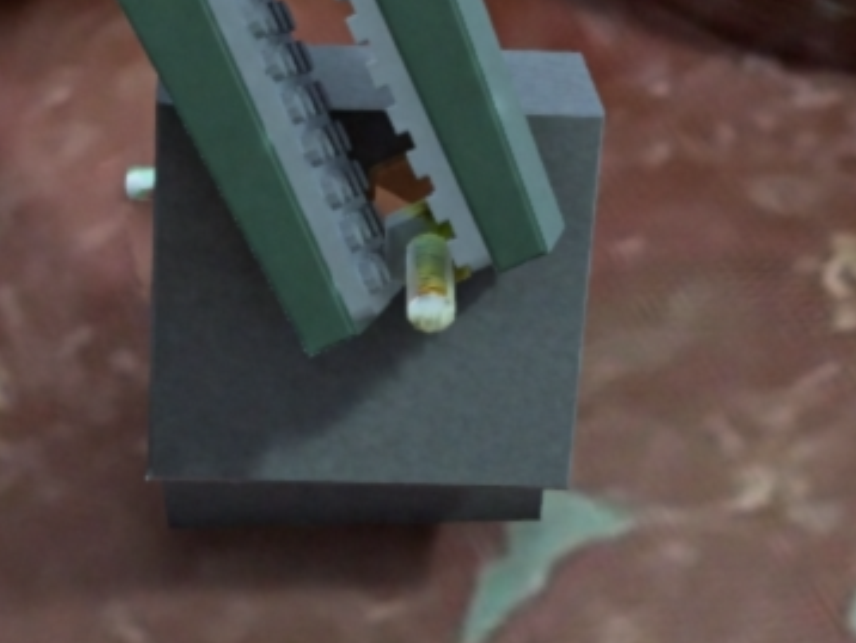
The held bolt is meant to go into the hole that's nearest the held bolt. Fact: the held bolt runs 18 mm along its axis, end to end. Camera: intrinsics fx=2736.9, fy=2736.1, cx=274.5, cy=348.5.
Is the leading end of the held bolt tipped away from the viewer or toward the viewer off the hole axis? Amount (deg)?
away, 1°
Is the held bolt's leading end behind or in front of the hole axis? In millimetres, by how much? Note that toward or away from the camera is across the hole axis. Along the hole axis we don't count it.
in front, 1.6 mm
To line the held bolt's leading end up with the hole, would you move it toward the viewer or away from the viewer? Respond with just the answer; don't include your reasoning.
away
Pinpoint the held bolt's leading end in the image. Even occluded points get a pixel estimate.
(427, 238)
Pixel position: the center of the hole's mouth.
(423, 197)
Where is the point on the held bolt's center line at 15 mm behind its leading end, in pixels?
(438, 299)
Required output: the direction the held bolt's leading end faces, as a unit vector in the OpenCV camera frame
[-0.01, -0.39, 0.92]
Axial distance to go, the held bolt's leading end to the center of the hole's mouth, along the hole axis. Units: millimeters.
14.1 mm
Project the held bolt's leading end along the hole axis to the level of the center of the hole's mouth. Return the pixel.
(416, 182)
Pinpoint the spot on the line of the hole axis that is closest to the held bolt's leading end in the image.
(434, 253)
